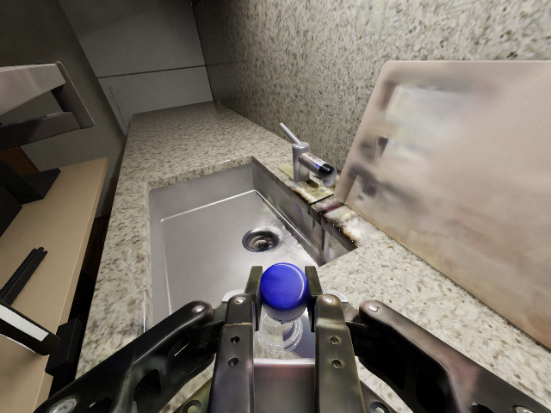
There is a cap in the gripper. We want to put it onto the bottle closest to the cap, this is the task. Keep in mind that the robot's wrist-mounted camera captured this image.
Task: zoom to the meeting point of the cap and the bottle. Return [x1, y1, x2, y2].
[230, 240, 330, 340]
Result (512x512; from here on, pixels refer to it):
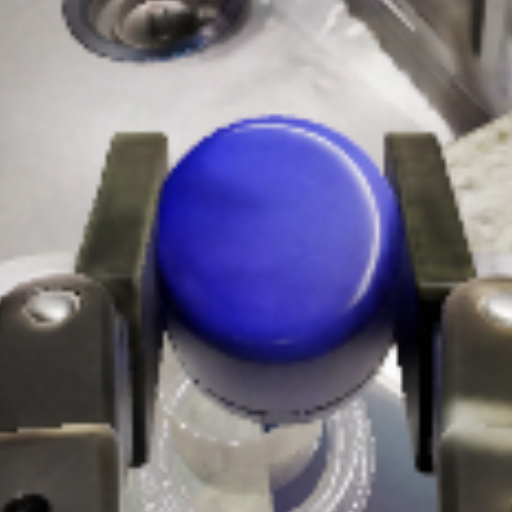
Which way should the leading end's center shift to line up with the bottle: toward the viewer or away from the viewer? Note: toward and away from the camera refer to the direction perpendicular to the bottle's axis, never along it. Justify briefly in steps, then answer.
Leading end at [281, 299], bottle at [238, 354]
Gap along the axis ≈ 8.7 mm
Pushed straight on, it lands at [284, 335]
Its miss has a component of 13.5 px away from the viewer
Scale that way ≈ 7.13 px/mm
Offset = 13.5 / 7.13 = 1.9 mm
So: toward
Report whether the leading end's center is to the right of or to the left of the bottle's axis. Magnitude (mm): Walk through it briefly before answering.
Leading end at [281, 299], bottle at [238, 354]
Gap along the axis ≈ 8.7 mm
Pushed straight on, it lands at [284, 335]
Its miss has a component of 48.0 px to the right
Scale that way ≈ 7.43 px/mm
Offset = 48.0 / 7.43 = 6.5 mm
So: right, 6.5 mm
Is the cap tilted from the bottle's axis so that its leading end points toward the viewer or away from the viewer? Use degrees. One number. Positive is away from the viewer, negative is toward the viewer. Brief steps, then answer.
If it were straight, the cap would be seen about 31° from end-on
It's seen about 21° from end-on
Its upper end leans 31 - 21 = 10° toward the viewer, so its leading end points away from the viewer
So: 10
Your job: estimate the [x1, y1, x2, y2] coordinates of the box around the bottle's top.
[144, 269, 333, 453]
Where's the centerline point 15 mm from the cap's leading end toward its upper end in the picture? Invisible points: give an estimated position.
[276, 250]
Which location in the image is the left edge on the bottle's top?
[144, 367]
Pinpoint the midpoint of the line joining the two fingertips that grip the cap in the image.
[274, 202]
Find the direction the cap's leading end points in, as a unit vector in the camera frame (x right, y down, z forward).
[0.07, 0.70, 0.71]
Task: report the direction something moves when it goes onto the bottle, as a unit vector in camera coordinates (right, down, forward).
[0.08, 0.81, 0.59]
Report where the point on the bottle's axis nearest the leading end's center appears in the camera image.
[233, 319]
